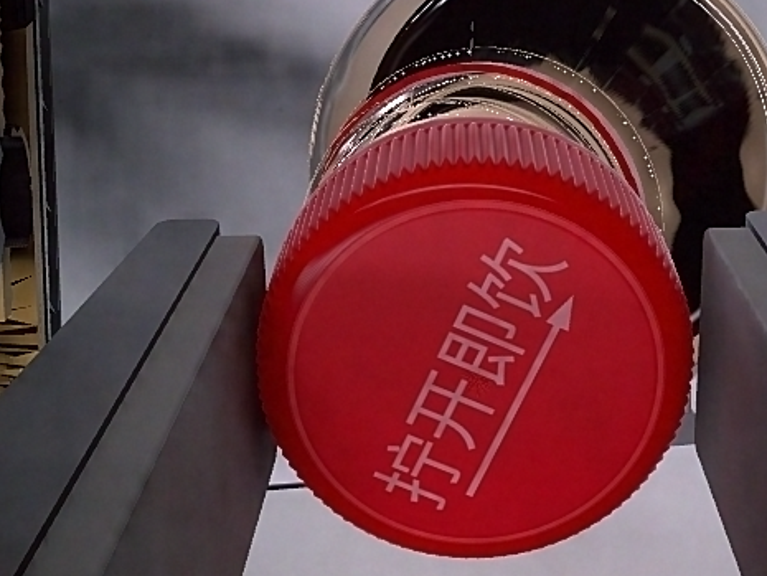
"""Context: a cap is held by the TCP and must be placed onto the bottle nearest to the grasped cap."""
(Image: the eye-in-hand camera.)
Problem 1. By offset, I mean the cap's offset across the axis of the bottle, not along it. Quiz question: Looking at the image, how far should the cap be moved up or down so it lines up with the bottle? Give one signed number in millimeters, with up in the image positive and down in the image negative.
+2.9 mm
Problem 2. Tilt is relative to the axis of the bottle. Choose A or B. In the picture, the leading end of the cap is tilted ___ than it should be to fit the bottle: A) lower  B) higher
B
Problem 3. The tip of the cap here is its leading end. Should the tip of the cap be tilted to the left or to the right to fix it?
The tip should be tilted to the right.
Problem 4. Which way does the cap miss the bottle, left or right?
right
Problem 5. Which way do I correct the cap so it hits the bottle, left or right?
left
